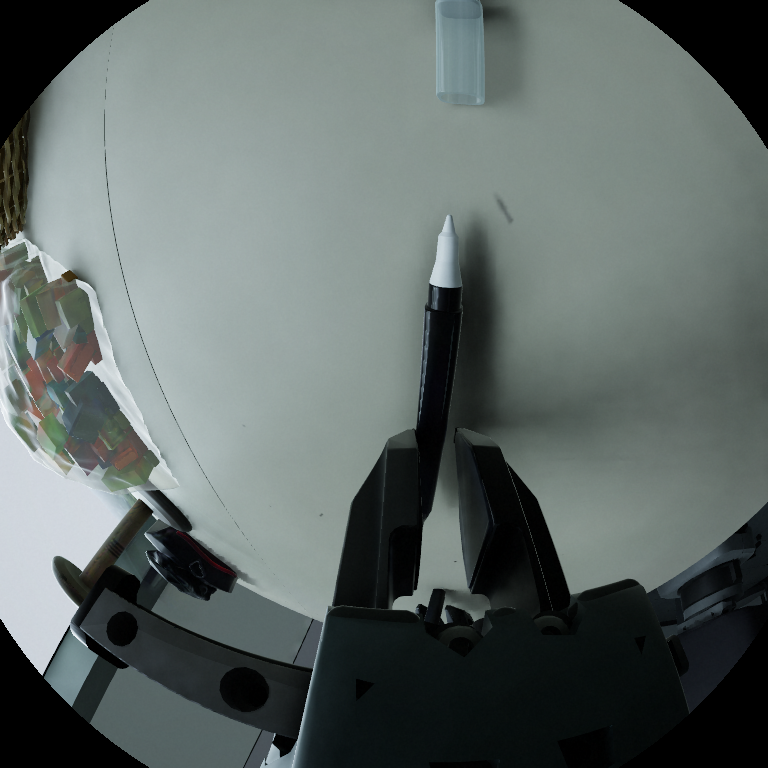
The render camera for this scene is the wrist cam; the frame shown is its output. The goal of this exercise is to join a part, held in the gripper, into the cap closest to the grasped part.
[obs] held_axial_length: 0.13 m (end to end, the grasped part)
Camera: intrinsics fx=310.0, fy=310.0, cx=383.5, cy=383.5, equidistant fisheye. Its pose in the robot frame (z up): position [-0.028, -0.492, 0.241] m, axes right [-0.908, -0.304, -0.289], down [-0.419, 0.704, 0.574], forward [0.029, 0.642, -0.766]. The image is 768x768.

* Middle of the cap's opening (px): (460, 98)
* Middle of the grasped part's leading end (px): (449, 213)
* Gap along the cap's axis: 29 mm
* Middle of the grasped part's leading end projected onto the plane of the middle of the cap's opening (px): (453, 98)
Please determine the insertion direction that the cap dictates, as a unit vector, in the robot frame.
[0.32, -0.95, 0.01]
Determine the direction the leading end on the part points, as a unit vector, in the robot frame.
[0.34, -0.94, -0.06]
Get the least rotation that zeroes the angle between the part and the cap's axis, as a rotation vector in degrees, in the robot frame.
[-4, -1, -1]
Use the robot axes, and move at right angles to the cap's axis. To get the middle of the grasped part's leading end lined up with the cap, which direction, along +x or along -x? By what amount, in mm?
1 mm -x
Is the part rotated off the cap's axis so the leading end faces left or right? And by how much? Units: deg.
1° left
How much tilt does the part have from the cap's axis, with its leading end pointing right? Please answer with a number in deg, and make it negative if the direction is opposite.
-1
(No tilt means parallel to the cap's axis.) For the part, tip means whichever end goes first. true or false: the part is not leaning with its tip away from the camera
false
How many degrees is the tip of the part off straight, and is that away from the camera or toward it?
4°, away from the camera
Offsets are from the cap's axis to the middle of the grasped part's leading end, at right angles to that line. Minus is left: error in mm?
-2 mm
